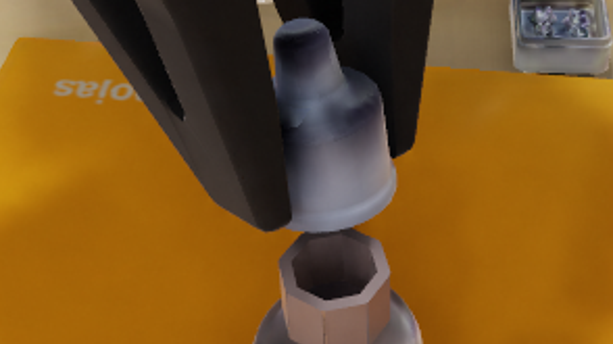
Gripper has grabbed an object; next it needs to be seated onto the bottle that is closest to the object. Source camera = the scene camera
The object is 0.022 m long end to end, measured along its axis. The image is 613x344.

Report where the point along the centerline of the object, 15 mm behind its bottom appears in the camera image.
(307, 82)
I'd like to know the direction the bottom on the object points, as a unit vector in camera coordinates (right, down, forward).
[0.10, 0.82, 0.56]
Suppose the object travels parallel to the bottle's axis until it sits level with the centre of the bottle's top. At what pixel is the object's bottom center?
(326, 200)
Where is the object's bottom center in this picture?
(326, 190)
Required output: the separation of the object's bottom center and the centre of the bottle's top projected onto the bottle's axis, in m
0.0017 m
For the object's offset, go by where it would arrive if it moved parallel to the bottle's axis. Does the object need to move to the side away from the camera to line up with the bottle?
No
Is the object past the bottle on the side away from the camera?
Yes
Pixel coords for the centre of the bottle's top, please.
(334, 266)
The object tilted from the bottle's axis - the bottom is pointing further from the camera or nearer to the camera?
nearer
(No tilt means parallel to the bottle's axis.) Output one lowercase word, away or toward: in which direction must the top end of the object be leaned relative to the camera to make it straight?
toward
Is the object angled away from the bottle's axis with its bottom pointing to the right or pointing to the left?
right
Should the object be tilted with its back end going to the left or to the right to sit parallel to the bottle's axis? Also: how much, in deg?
right, 6°
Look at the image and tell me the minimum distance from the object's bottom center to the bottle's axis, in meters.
0.0105 m
